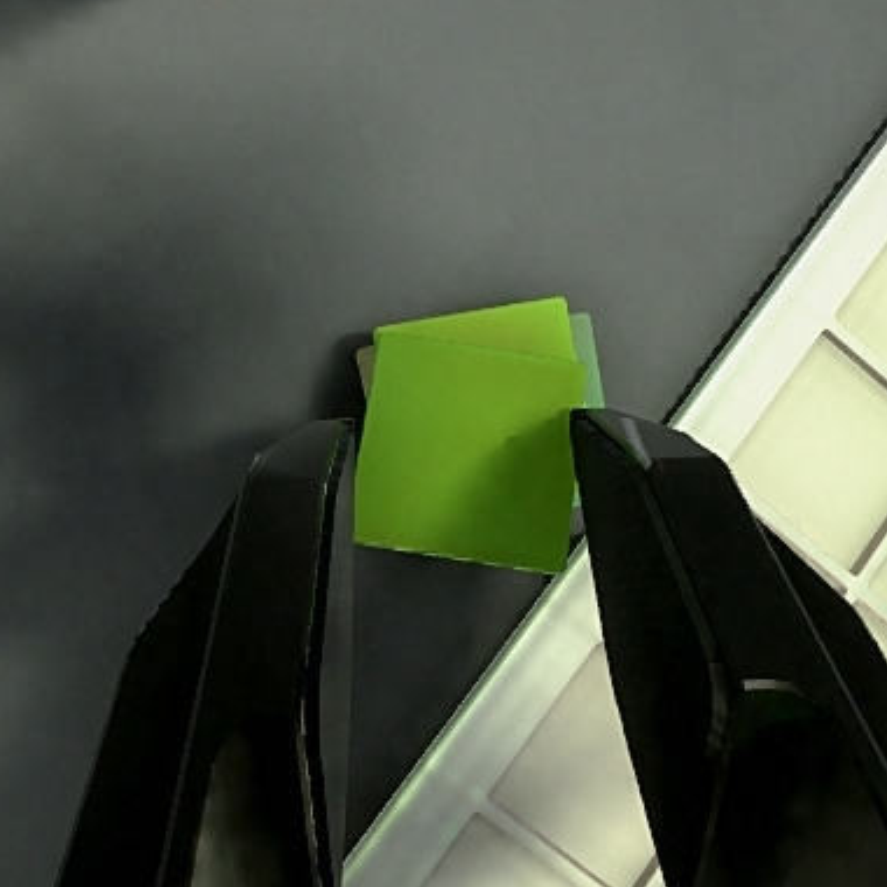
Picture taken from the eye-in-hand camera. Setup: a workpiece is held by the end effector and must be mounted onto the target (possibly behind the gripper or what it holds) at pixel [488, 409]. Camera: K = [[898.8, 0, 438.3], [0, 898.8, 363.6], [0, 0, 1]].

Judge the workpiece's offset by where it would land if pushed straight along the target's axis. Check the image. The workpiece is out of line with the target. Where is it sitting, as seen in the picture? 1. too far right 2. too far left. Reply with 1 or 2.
2
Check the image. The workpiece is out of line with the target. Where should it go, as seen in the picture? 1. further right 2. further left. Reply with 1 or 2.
1
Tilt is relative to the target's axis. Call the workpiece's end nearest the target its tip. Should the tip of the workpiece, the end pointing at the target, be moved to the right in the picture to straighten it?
No
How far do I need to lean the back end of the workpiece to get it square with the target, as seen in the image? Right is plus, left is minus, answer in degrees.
6.2°
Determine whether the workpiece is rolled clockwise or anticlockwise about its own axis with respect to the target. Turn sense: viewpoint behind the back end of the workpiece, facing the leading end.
Clockwise
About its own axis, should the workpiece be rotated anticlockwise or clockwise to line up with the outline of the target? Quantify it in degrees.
Anticlockwise, 20.6°
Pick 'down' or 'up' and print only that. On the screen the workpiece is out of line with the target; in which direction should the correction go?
up
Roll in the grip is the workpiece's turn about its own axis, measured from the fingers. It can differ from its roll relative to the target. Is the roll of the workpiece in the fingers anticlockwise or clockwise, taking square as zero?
Clockwise
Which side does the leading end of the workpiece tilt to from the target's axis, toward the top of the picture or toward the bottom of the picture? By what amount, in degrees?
Down, 16.0°
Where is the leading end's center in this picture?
(467, 453)
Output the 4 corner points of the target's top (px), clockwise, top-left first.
(372, 327), (565, 294), (601, 488), (408, 528)
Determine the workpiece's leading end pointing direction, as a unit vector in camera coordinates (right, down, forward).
[-0.04, 0.32, 0.95]
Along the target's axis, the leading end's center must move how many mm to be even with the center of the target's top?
Can't tell exactly when looking along the axis: about 0 to 9 mm. A look from the side would settle it.
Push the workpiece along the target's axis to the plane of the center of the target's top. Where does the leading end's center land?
(458, 450)
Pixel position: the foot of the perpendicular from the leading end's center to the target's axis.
(499, 409)
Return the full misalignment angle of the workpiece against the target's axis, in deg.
17.2°
